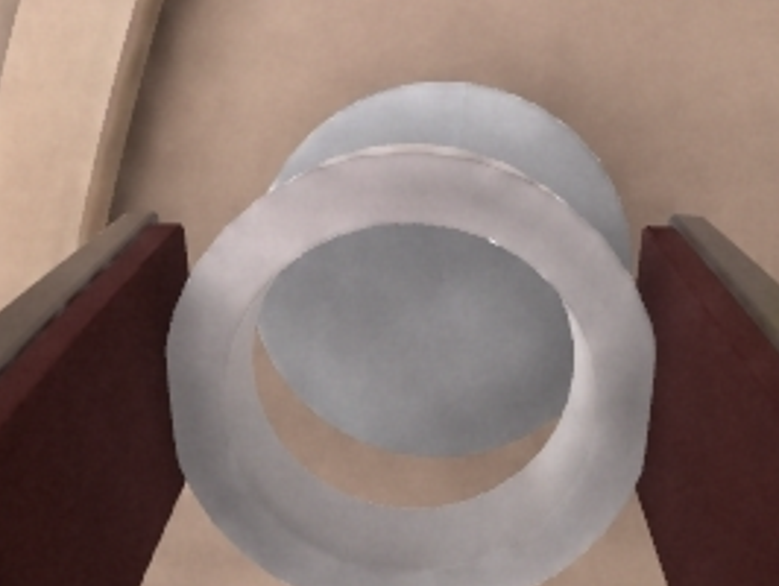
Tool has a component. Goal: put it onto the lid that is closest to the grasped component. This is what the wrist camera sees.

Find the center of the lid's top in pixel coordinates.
(446, 282)
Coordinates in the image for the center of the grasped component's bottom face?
(412, 364)
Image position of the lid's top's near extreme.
(393, 87)
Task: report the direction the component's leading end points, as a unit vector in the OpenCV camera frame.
[0.03, -0.28, 0.96]
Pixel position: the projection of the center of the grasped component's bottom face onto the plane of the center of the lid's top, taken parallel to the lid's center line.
(405, 318)
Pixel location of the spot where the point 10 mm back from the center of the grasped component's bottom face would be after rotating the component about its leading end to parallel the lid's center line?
(418, 400)
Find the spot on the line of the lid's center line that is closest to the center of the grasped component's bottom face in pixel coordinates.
(462, 321)
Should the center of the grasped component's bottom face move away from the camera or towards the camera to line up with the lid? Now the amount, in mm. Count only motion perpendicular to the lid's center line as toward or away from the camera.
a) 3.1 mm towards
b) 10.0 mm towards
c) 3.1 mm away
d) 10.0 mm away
a
